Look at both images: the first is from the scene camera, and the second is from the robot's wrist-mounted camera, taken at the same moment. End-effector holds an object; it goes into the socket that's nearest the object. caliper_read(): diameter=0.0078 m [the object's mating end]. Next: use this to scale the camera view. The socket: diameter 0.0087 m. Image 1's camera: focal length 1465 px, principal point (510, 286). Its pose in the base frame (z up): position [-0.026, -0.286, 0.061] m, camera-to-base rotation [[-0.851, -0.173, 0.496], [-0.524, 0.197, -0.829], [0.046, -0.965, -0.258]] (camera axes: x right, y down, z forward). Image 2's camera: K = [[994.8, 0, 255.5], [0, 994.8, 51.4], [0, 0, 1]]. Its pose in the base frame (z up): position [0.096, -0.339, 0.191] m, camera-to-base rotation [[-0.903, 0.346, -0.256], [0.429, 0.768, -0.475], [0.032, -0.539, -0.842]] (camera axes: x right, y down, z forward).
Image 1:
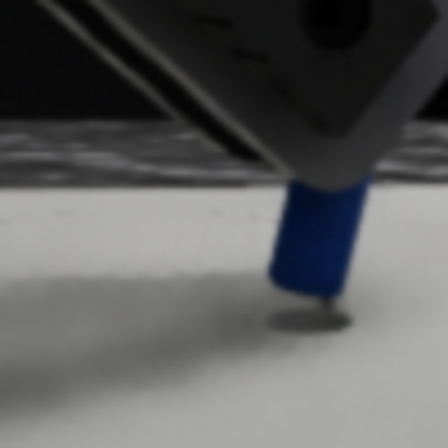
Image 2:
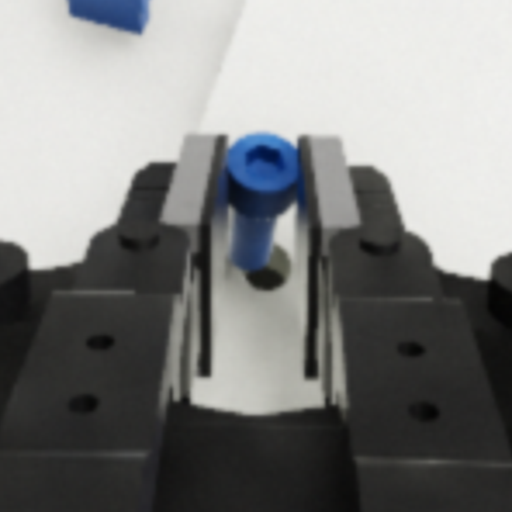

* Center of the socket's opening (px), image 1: (306, 319)
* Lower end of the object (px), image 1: (304, 287)
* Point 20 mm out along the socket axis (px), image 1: (308, 116)
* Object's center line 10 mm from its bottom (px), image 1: (327, 191)
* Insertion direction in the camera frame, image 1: [-0.05, 0.97, 0.26]
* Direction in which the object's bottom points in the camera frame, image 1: [-0.26, 0.95, 0.19]
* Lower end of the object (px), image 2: (248, 253)
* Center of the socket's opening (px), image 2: (266, 265)
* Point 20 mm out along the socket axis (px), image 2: (271, 221)
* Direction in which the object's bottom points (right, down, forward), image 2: [-0.10, 0.70, 0.71]
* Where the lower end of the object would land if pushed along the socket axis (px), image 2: (248, 258)
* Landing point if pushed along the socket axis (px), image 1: (304, 309)

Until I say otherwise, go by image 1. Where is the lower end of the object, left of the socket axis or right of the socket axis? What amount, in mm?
0 mm

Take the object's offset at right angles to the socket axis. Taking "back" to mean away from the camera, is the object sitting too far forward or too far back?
too far back

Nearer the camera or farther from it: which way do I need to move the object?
Nearer the camera.

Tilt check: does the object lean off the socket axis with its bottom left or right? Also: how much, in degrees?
13° left

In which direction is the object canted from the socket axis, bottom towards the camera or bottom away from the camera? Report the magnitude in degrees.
2° towards

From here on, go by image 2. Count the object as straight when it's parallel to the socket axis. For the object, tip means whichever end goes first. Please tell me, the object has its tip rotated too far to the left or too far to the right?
Too far to the left.

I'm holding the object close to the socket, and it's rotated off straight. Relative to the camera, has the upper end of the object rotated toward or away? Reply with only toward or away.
away

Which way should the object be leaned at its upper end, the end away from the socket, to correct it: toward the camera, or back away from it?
Toward the camera
